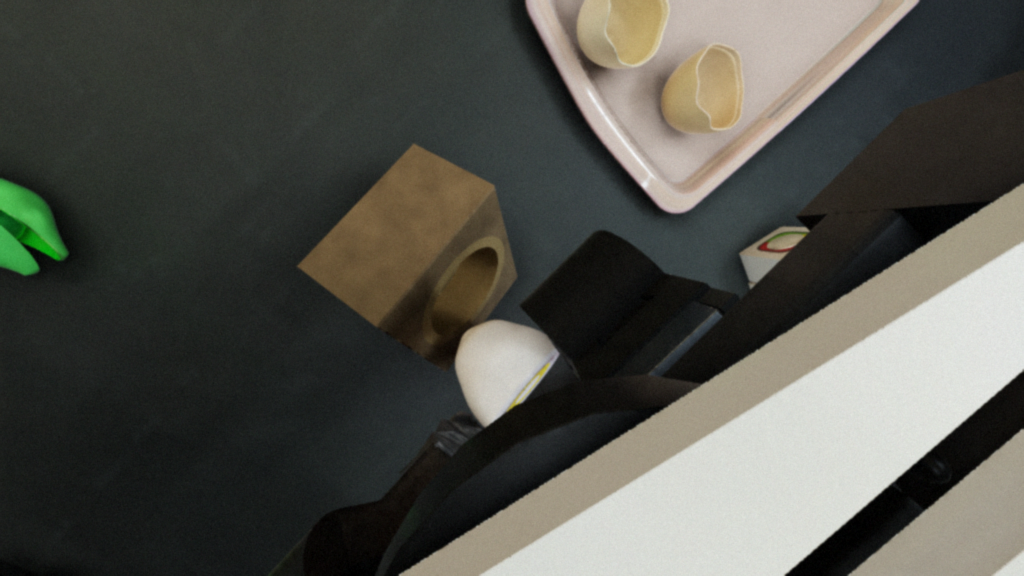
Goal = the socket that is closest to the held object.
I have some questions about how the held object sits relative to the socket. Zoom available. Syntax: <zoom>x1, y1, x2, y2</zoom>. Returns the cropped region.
<zoom>350, 210, 580, 440</zoom>
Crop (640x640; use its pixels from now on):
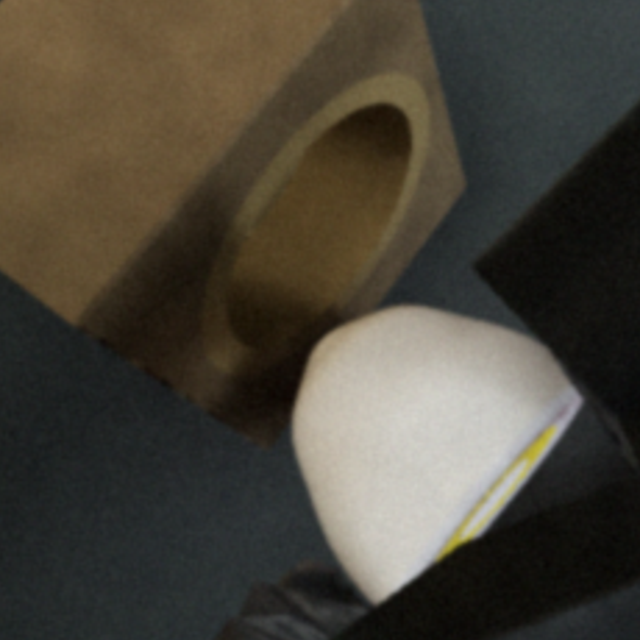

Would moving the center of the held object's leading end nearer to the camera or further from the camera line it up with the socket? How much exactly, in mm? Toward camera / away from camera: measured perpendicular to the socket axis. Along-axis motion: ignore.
Further, 0.6 mm

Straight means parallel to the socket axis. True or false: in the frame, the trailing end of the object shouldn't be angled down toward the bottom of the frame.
True

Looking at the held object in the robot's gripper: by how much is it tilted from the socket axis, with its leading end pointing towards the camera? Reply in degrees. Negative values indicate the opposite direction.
+3

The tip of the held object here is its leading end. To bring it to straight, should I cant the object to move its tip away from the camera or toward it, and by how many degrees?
Tip away from the camera, 3°

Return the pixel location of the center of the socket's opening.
(326, 228)

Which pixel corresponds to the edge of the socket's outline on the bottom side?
(244, 347)

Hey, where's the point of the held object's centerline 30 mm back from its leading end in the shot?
(486, 491)

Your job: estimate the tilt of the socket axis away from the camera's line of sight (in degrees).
66°

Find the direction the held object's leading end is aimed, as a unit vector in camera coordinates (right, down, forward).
[-0.74, -0.61, 0.28]

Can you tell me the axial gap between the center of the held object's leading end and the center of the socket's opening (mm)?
9.3 mm

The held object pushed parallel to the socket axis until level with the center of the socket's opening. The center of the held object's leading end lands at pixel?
(270, 307)

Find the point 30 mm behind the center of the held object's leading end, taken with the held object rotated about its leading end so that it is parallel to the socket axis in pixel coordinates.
(501, 468)

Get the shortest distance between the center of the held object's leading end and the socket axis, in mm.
13.5 mm
